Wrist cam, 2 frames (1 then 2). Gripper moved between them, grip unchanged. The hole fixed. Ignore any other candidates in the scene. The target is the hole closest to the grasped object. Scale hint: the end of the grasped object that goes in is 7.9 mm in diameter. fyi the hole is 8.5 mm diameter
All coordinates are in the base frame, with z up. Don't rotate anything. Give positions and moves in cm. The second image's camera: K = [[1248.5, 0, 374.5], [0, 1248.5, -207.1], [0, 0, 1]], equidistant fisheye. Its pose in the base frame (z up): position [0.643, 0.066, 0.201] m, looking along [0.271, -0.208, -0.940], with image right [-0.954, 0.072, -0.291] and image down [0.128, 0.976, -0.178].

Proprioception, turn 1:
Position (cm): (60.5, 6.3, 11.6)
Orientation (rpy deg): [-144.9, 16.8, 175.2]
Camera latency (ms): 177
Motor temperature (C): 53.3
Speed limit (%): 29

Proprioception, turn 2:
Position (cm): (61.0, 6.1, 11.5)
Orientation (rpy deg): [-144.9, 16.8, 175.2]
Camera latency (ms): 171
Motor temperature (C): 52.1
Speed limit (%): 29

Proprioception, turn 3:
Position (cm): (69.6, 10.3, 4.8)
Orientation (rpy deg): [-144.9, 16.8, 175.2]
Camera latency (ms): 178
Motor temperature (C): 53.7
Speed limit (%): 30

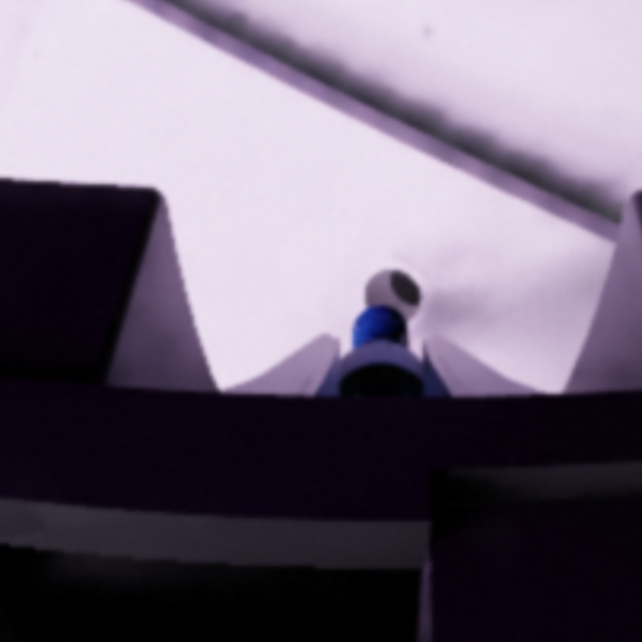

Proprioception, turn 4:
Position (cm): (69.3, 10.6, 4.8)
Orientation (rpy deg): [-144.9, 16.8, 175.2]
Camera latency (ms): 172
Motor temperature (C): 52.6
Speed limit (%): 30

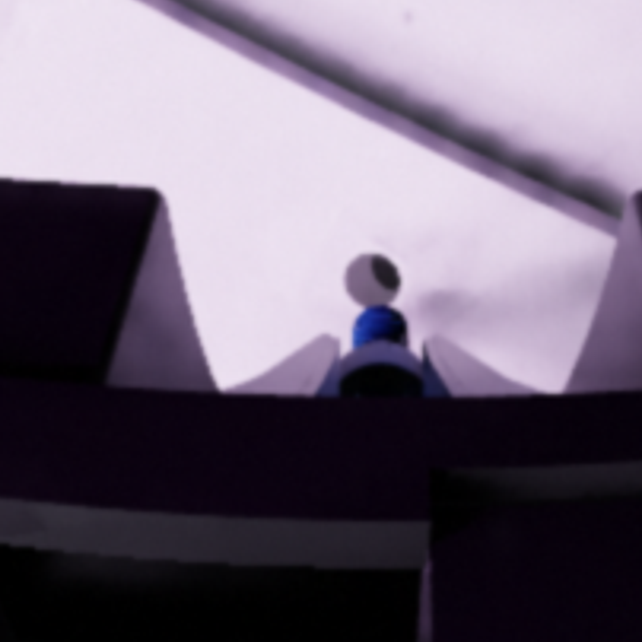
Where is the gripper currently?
(69.3, 10.6, 4.8)
